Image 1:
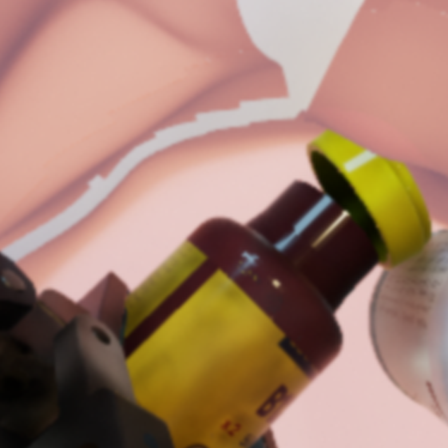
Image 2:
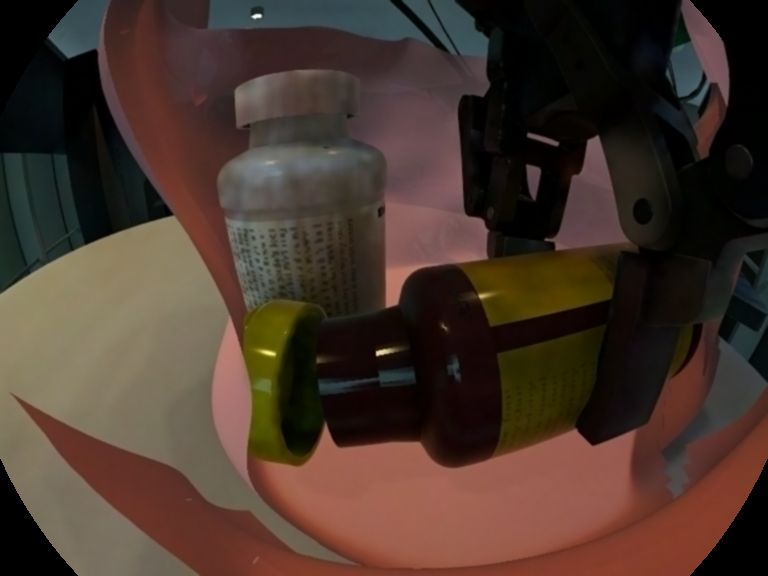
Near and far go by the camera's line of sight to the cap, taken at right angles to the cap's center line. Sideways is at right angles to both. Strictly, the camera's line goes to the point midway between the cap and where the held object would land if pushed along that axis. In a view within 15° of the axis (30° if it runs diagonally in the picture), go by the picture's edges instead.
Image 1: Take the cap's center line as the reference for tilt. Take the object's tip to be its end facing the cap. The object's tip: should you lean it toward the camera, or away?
toward

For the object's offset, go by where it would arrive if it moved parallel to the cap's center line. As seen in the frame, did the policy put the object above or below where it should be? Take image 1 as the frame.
Below

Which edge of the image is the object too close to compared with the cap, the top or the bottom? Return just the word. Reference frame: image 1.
bottom

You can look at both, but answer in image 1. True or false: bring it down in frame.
False

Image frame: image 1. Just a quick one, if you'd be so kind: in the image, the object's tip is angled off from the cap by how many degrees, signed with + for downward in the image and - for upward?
-12°
